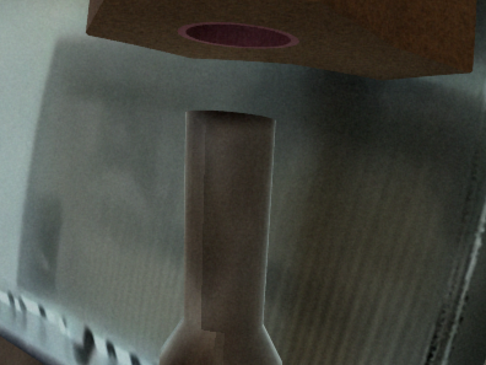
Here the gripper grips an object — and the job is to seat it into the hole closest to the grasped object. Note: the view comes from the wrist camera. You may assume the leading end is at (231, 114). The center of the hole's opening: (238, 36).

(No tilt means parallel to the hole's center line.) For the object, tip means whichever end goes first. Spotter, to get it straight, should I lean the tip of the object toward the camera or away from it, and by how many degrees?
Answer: Toward the camera, 3°

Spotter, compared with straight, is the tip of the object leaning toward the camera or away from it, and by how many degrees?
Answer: Away from the camera, 3°
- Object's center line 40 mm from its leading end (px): (213, 324)
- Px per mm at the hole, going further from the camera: 1.1
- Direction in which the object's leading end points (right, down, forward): [0.09, -0.97, -0.22]
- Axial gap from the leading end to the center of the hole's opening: 15 mm
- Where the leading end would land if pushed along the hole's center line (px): (238, 34)
